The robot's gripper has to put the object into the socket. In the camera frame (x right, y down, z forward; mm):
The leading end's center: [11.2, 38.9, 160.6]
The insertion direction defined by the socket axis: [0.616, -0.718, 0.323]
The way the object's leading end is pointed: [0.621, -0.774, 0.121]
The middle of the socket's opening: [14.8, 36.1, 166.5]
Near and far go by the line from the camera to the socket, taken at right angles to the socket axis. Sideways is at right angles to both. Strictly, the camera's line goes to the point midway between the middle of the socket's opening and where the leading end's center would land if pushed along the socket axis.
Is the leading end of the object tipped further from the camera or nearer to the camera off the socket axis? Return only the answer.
nearer
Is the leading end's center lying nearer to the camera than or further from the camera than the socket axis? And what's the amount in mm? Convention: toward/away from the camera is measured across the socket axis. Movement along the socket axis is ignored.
4.2 mm nearer
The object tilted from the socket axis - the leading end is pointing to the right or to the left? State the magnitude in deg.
1° right
